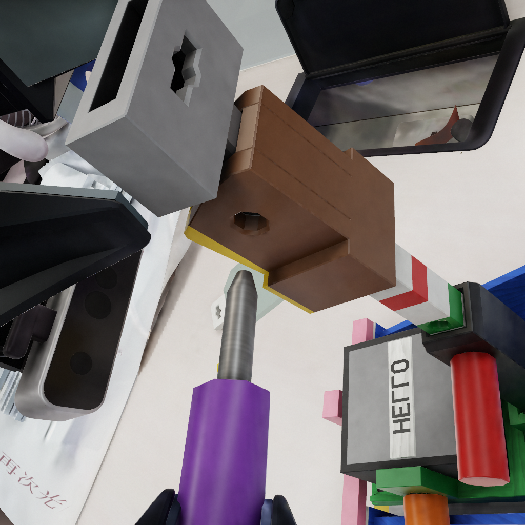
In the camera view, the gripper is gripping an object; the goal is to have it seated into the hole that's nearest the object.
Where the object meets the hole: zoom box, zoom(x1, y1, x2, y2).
zoom(80, 180, 340, 440)
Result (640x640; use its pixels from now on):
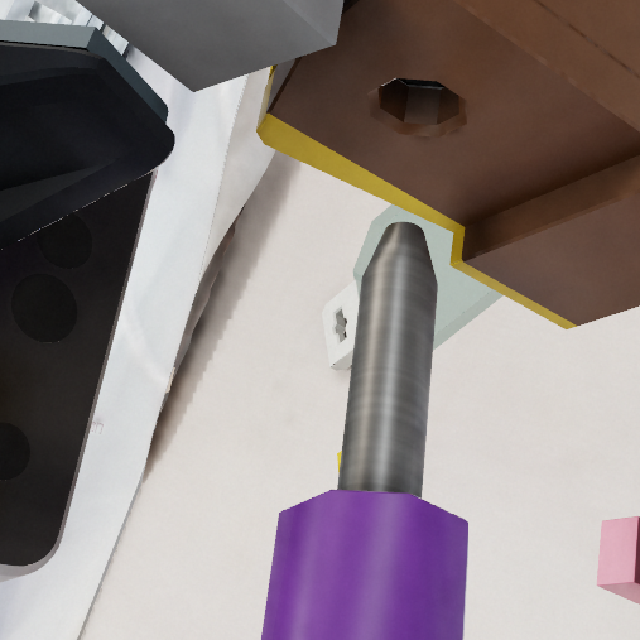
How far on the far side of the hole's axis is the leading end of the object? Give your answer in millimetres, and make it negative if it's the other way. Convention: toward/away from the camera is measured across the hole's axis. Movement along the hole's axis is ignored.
+8.8
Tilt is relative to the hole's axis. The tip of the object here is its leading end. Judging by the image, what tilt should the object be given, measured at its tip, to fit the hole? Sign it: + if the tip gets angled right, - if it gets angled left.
2°
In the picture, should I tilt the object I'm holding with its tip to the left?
No
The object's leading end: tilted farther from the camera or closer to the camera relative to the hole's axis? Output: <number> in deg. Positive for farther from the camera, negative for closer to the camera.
+7
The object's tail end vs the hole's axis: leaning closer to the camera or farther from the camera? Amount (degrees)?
closer, 7 deg
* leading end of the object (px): (404, 231)
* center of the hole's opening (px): (417, 107)
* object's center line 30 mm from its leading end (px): (375, 530)
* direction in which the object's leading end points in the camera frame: [0.06, -0.79, 0.60]
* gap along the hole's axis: 8.1 mm
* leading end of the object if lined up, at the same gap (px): (407, 182)
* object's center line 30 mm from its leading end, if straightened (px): (361, 544)
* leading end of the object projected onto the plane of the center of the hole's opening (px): (414, 158)
